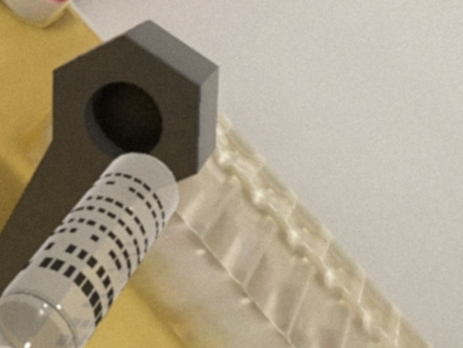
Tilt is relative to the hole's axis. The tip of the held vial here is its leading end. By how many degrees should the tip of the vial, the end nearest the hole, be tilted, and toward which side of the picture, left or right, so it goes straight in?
7° to the left
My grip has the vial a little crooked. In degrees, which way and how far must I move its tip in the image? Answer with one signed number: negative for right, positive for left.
7°
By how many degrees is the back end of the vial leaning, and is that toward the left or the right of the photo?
7°, toward the left.
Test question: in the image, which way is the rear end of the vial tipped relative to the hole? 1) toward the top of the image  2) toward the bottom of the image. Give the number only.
2
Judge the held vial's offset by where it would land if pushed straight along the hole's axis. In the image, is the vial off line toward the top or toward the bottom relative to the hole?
Toward the bottom
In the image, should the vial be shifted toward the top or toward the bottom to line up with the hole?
Toward the top
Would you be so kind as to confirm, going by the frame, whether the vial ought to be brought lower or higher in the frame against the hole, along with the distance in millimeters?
Higher, 11.8 mm
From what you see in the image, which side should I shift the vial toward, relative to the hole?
The left
